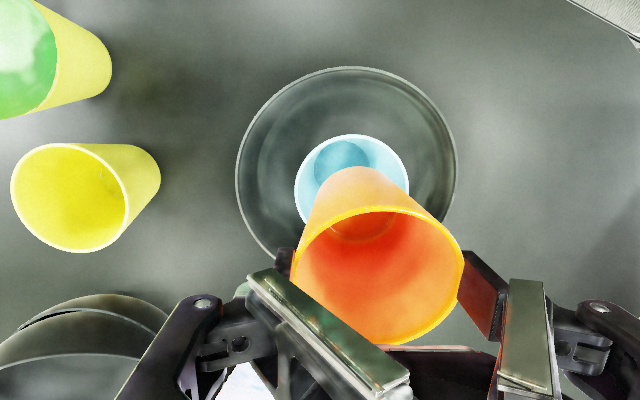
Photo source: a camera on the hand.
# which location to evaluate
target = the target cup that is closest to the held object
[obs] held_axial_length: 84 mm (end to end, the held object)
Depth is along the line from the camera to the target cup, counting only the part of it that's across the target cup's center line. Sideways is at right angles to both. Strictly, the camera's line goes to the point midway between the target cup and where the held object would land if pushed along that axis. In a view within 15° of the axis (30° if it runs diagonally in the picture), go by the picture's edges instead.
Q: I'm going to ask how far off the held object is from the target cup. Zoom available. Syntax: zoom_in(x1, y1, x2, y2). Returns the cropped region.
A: zoom_in(250, 40, 500, 290)
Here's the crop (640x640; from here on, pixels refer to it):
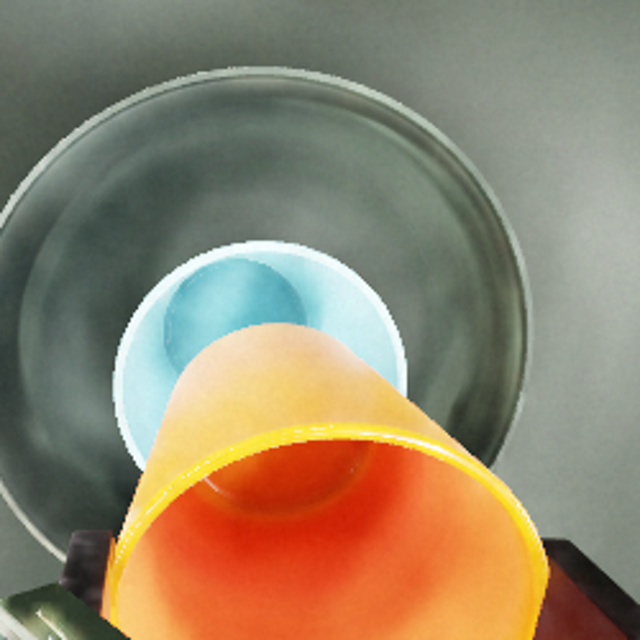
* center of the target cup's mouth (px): [260, 391]
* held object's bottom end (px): [272, 421]
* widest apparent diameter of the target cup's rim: 277 px
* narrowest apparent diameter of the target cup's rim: 263 px
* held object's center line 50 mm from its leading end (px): [299, 524]
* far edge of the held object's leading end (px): [309, 504]
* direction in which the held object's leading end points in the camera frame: [-0.01, -0.42, 0.91]
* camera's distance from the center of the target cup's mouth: 23.8 cm
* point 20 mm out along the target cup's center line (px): [270, 412]
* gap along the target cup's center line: 8.1 mm
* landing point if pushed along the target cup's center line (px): [269, 412]
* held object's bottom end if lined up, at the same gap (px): [264, 399]

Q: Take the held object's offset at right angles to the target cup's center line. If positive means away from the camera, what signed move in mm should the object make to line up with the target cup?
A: -6.3 mm

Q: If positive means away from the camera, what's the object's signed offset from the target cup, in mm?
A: +6.3 mm

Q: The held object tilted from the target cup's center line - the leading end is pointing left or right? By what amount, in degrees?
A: right, 4°

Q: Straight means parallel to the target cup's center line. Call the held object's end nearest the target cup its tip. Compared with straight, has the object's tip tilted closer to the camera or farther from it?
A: Closer to the camera.
